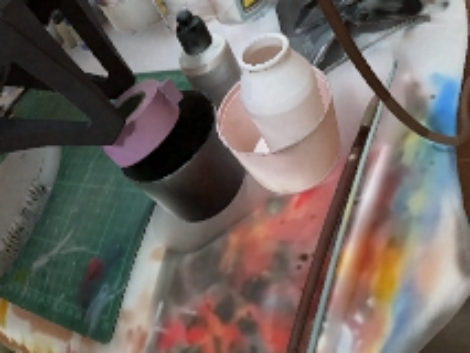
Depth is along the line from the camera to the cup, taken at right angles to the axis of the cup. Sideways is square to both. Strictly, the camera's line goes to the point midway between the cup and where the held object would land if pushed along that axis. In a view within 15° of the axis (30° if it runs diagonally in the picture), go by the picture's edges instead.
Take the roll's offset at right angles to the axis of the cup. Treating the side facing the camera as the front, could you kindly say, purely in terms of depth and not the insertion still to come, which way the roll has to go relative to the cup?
Toward the back

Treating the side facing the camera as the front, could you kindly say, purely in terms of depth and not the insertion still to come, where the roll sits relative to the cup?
In front of it

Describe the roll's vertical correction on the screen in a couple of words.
Move it up

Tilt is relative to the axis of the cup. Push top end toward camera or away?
toward
